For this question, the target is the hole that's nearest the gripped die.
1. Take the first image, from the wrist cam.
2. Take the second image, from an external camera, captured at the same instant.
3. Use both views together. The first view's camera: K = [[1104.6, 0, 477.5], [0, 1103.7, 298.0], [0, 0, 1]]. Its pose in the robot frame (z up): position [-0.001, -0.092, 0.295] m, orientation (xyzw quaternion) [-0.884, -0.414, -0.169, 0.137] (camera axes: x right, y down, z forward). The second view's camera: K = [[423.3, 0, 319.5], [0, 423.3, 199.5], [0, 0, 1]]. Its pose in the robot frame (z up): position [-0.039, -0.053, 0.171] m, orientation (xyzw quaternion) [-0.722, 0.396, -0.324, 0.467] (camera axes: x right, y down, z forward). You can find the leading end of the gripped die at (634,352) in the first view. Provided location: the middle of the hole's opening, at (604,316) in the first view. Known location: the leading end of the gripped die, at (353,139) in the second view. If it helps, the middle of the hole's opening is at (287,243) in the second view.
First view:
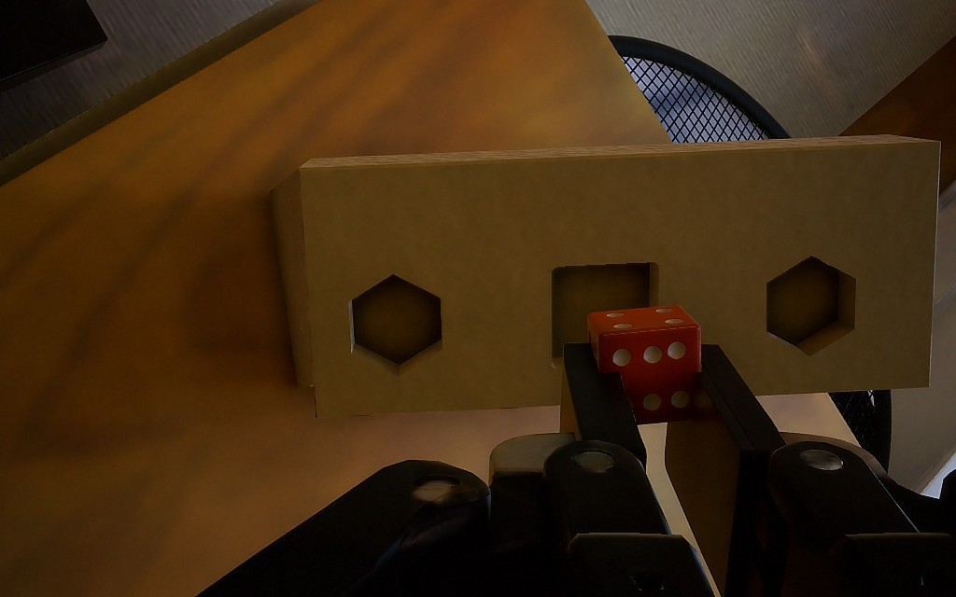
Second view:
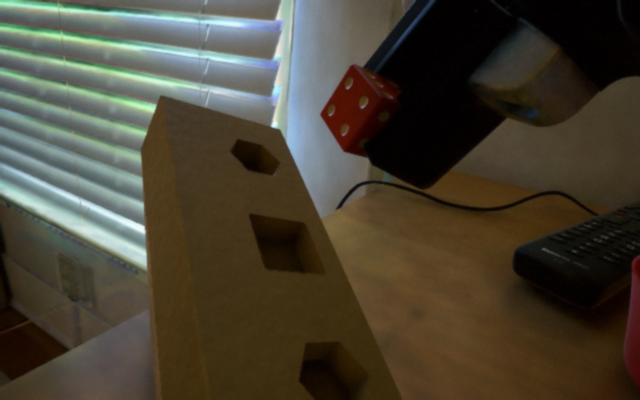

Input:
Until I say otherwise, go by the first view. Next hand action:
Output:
Roll the gripped die 3° clockwise, as seen from its back end. Shift the gripped die 2.7 mm toward the bottom of the picture. Then push it straight in.
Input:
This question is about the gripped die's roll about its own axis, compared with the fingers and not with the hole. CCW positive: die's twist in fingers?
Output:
+5°
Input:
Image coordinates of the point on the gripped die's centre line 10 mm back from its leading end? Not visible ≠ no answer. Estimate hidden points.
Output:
(647,368)
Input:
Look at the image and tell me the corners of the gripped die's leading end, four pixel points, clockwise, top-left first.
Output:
(584,312), (680,303), (684,391), (590,401)
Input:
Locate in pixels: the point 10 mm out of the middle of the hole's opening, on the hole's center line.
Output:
(613,327)
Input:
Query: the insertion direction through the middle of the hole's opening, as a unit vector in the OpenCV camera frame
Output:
[-0.05, -0.20, 0.98]
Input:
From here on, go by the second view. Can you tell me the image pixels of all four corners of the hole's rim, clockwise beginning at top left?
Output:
(248,213), (305,221), (327,274), (265,270)
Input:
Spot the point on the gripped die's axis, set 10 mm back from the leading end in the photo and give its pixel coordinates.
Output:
(377,104)
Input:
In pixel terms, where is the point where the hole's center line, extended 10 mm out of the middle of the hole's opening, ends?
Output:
(303,219)
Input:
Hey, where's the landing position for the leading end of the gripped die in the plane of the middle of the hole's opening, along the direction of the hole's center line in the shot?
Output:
(280,246)
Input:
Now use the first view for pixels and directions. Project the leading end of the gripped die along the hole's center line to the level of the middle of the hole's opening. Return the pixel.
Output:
(597,302)
